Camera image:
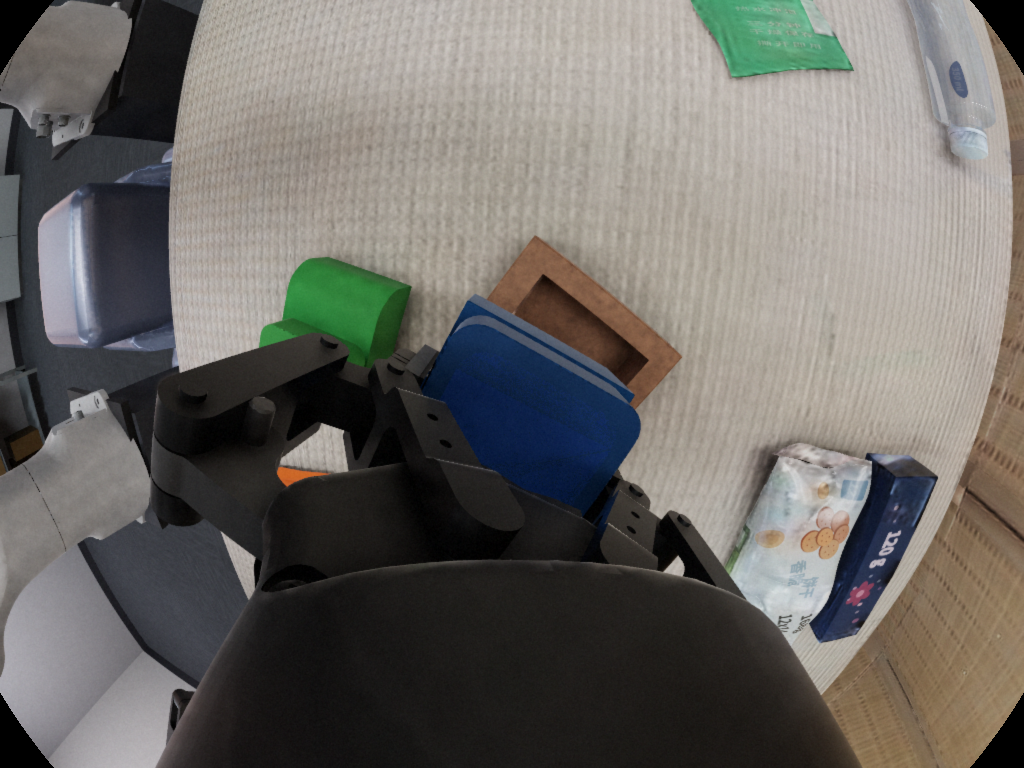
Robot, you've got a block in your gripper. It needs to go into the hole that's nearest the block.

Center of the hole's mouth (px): (554, 368)
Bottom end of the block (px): (505, 396)
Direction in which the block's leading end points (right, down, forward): [-0.03, -0.27, 0.96]
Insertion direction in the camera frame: [0.15, -0.30, 0.94]
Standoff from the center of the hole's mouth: 32 mm
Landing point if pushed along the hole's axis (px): (516, 375)
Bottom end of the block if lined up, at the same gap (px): (550, 389)

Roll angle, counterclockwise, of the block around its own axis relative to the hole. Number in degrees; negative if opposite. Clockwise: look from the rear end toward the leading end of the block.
+8

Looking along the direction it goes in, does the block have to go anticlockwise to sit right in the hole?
No

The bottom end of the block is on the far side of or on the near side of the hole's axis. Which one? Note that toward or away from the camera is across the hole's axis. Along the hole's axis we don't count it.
Far side

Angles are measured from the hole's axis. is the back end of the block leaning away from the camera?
no

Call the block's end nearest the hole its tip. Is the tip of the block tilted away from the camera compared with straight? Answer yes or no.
yes

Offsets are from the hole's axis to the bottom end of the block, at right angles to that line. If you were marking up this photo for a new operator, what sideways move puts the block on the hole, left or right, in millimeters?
Right, 16 mm

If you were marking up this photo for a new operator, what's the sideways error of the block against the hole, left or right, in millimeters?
Left, 16 mm

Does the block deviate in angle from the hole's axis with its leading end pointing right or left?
Left

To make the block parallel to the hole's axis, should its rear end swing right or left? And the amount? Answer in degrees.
9° left
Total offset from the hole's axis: 19 mm
